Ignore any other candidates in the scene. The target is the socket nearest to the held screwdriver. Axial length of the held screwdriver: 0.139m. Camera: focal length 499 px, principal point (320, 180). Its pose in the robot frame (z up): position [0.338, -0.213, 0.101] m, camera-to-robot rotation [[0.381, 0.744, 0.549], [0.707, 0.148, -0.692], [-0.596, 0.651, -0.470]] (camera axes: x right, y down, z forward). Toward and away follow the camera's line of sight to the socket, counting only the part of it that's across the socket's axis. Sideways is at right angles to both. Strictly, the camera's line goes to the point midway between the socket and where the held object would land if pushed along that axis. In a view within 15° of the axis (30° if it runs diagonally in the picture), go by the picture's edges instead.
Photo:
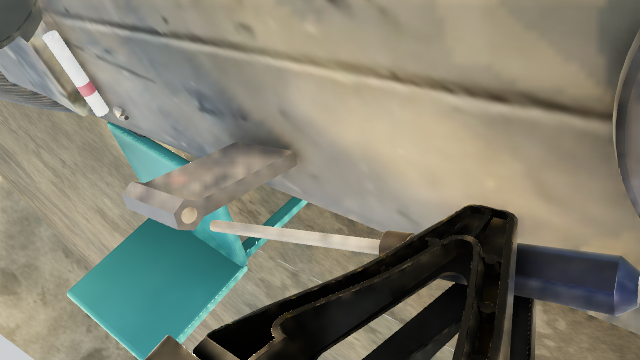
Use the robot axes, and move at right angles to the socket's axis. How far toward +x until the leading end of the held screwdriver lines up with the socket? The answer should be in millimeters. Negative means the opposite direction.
-9
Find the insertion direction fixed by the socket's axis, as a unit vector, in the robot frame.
[0.00, -1.00, 0.00]
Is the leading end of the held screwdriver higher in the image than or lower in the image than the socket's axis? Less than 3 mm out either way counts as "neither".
neither
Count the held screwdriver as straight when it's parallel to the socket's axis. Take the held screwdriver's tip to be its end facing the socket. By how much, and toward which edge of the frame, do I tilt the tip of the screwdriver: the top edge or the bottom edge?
8° toward the top edge
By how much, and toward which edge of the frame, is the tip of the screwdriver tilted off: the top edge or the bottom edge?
8° toward the bottom edge
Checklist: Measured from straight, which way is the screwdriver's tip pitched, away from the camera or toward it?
The tip is pitched 6° toward the camera.
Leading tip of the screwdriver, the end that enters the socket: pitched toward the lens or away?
Toward the lens
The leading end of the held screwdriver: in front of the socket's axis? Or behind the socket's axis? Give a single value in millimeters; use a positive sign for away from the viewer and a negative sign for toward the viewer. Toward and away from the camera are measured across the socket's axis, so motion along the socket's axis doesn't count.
10
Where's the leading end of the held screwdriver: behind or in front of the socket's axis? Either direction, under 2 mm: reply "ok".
behind
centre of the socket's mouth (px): (189, 215)
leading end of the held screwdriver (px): (213, 225)
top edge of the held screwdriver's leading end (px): (215, 219)
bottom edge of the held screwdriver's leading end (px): (211, 230)
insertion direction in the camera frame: [-0.71, -0.15, 0.69]
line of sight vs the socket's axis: 33°
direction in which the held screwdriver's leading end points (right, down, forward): [-0.81, -0.05, 0.59]
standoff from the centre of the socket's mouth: 3 mm
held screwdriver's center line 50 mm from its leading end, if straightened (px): (301, 258)
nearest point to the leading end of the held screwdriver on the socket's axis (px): (193, 216)
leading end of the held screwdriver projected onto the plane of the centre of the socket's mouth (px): (209, 223)
